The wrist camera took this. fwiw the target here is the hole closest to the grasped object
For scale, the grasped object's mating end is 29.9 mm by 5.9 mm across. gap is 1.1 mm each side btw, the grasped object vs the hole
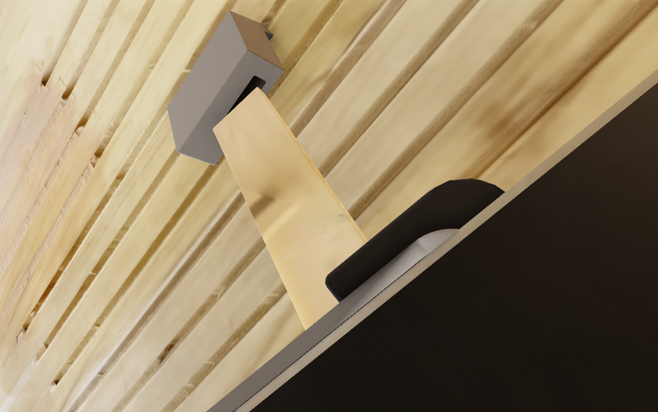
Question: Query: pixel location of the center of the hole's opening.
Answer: [243, 102]

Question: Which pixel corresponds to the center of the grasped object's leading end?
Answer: [238, 111]

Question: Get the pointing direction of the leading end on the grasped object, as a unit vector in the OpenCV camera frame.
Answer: [-0.38, -0.58, 0.72]

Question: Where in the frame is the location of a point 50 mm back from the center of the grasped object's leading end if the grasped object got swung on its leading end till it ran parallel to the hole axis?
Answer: [264, 180]

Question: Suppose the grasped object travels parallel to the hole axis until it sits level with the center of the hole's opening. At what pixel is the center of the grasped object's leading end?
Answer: [228, 84]

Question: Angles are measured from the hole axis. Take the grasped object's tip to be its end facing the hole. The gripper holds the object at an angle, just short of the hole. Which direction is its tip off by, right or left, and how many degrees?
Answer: Left, 5 degrees

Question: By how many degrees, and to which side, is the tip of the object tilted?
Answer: 5° to the left

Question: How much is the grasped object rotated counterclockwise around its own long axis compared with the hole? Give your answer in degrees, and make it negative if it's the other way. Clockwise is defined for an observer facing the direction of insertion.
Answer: -15

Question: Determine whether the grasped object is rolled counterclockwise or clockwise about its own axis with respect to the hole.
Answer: Clockwise

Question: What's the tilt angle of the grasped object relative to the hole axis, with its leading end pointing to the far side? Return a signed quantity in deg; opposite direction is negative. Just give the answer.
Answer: +7

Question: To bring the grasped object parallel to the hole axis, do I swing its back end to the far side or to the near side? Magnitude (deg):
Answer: Far side, 7°

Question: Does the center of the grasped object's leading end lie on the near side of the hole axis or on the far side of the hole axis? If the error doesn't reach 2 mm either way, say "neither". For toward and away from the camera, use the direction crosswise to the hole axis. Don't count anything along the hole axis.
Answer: Near side
